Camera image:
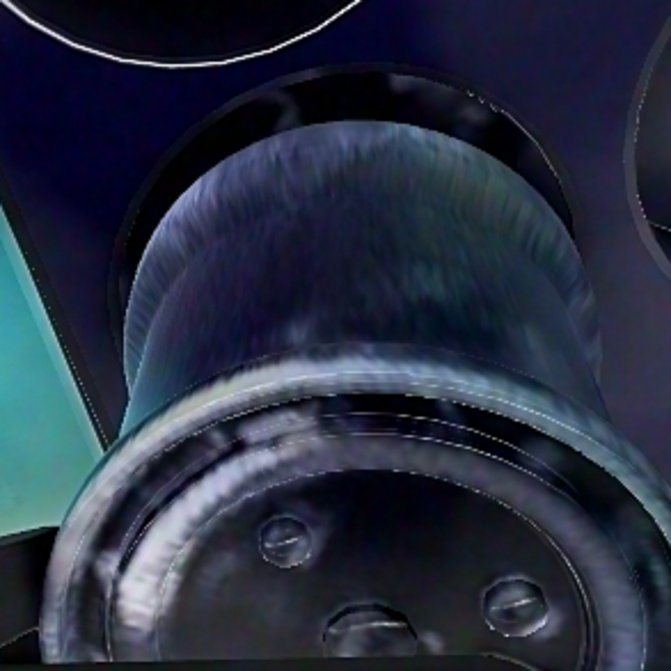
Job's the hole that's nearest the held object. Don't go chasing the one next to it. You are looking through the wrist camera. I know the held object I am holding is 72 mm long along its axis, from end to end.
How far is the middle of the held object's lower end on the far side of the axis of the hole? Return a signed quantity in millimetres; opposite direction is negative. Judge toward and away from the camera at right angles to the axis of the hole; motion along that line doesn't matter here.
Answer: 3
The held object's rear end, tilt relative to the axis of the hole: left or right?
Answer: Left
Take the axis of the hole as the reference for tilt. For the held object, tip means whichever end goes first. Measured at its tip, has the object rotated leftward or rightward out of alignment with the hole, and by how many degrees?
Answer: Rightward, 8°
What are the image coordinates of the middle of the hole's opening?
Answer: [347, 288]
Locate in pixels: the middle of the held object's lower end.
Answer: [355, 329]
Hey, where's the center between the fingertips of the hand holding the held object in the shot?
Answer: [366, 567]
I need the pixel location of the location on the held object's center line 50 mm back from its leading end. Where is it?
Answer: [364, 532]
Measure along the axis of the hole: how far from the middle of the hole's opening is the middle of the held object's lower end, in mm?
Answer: 7 mm
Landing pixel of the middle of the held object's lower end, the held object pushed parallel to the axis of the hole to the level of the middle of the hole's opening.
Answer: [349, 308]
